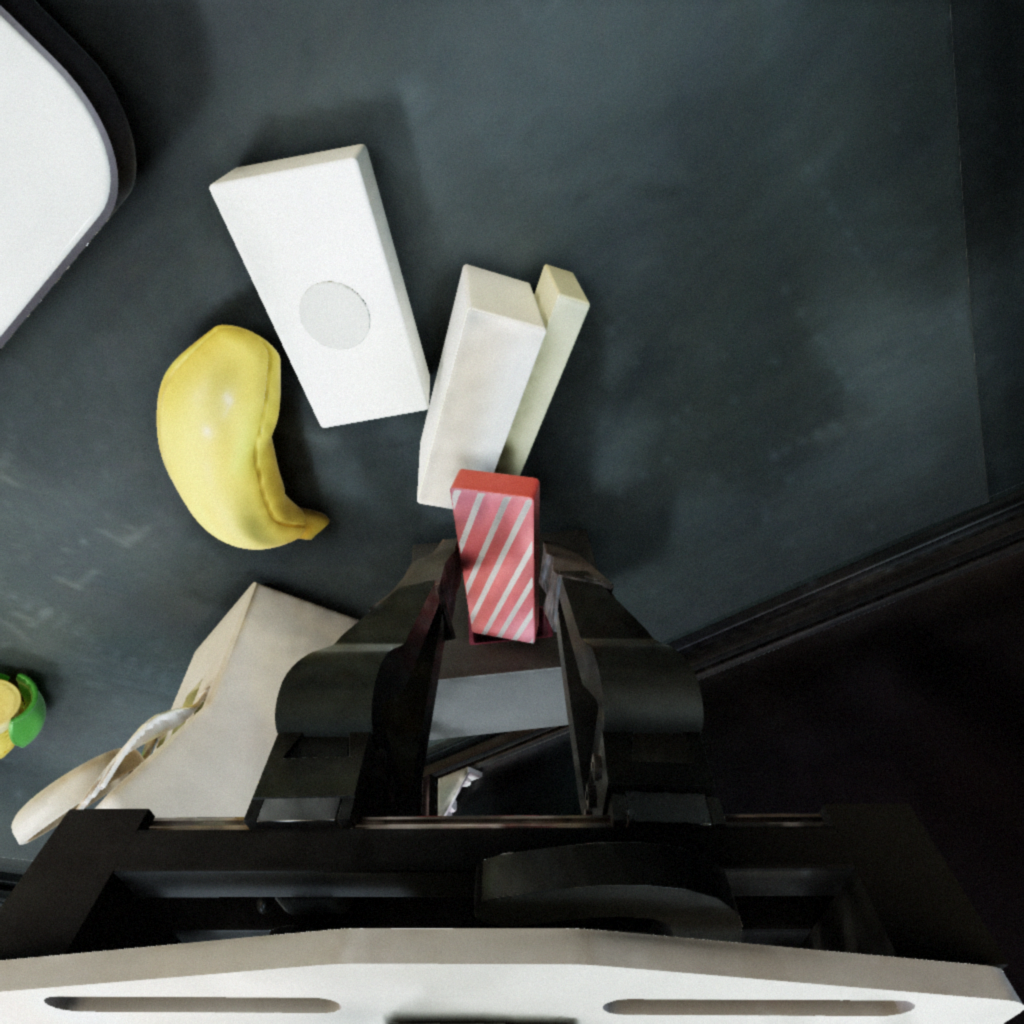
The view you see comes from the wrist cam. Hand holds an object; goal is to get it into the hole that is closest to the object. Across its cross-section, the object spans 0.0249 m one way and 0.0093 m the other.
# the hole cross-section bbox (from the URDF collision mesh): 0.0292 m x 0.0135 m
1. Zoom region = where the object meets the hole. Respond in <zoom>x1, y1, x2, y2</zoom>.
<zoom>330, 430, 620, 720</zoom>
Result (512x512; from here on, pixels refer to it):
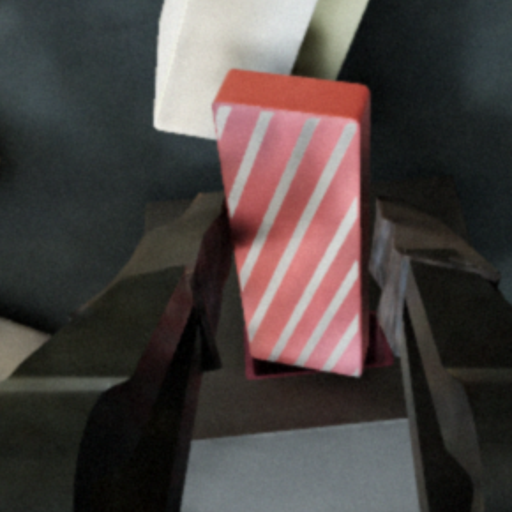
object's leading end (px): (310, 350)
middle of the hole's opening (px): (317, 343)
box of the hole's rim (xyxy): [251, 313, 386, 376]
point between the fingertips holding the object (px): (302, 210)
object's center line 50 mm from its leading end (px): (298, 197)
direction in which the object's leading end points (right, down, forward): [0.03, 0.72, 0.70]
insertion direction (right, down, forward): [0.03, 0.73, 0.68]
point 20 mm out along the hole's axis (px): (314, 288)
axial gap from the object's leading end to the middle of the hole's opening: 2 mm
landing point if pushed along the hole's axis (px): (310, 356)
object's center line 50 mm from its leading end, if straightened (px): (299, 192)

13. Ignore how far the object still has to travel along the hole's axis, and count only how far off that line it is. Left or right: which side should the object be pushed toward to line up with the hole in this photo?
right

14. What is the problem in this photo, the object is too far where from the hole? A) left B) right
A

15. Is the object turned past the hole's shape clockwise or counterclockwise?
clockwise

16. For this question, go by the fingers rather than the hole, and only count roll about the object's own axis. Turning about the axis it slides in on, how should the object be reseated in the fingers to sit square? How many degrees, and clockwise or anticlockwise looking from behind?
13 degrees anticlockwise

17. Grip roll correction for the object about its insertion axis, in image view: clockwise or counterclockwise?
counterclockwise

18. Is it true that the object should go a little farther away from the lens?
Yes

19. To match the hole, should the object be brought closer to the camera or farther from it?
Farther

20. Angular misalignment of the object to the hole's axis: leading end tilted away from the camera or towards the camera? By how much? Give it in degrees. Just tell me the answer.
away, 1°
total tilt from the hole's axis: 1°
